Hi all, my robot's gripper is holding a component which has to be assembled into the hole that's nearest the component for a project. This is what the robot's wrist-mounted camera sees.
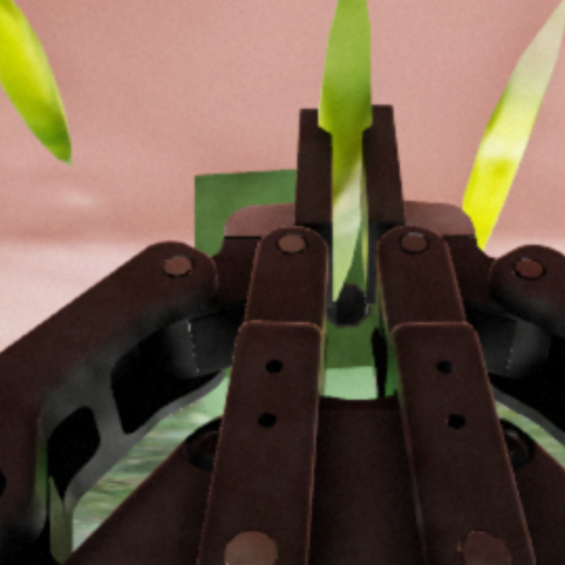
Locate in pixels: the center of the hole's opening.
(345, 305)
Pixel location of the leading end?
(333, 300)
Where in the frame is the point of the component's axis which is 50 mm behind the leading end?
(342, 156)
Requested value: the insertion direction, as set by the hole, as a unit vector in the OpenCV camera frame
[-0.01, 0.48, 0.88]
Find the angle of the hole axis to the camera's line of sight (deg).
25 degrees
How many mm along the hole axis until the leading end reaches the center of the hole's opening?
1.9 mm
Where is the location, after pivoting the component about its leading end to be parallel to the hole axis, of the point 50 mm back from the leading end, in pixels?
(335, 194)
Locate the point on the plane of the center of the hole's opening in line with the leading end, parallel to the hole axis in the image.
(333, 303)
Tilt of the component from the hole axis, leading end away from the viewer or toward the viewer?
Toward
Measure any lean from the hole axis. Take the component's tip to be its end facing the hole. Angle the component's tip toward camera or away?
away
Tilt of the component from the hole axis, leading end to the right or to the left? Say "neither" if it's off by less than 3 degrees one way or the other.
neither
